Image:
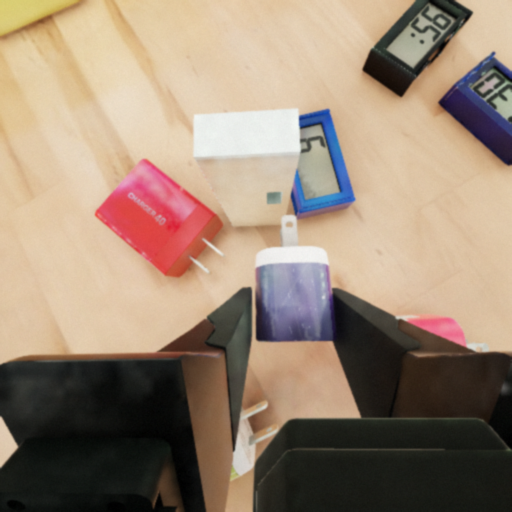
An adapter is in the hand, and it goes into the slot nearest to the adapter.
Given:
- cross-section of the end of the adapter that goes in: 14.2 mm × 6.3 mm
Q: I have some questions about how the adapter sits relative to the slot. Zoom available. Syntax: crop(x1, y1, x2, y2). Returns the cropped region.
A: crop(160, 130, 370, 340)
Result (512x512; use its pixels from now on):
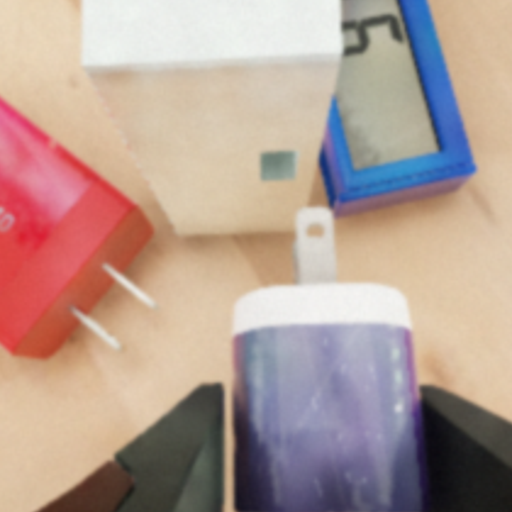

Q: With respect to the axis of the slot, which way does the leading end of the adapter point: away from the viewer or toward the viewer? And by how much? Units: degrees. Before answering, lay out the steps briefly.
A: If it were straight, the adapter would be seen about 75° from end-on
It's seen about 65° from end-on
Its rear end leans 75 - 65 = 10° toward the viewer, so its leading end points away from the viewer
Answer: Away, 10 degrees

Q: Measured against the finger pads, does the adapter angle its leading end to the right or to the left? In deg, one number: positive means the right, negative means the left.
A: 0

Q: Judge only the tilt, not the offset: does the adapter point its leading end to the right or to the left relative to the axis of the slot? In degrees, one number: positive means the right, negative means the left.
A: 0

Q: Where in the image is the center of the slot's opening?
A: [278, 166]

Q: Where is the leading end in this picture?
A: [310, 224]

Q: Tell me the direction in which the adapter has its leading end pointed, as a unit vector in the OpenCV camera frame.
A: [-0.01, -0.95, 0.30]

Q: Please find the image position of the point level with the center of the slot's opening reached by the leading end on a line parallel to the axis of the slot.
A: [308, 168]

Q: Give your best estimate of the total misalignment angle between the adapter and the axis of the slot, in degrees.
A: 10 degrees
